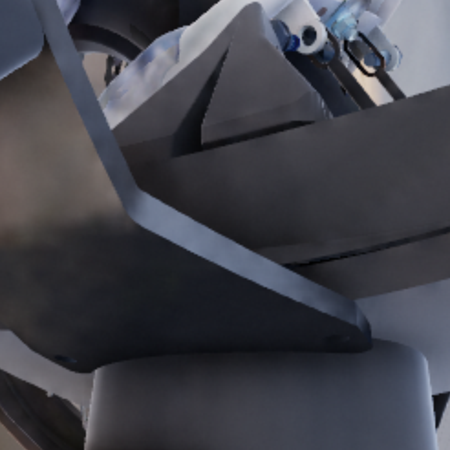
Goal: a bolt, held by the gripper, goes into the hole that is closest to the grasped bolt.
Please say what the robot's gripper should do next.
Tilt the bolt's rear end 11° away from the camera, pivoting on its leading end. Shift the bolt 3 mm up in the image and 3 mm towards the camera. Then guide it straight in.
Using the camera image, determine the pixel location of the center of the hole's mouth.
(307, 35)
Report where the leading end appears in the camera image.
(292, 42)
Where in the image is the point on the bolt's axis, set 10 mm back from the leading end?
(281, 40)
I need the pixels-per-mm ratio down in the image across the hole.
3.0
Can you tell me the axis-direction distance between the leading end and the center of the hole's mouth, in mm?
3
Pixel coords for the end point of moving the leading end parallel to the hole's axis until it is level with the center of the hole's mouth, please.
(296, 43)
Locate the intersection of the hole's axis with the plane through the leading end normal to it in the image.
(302, 34)
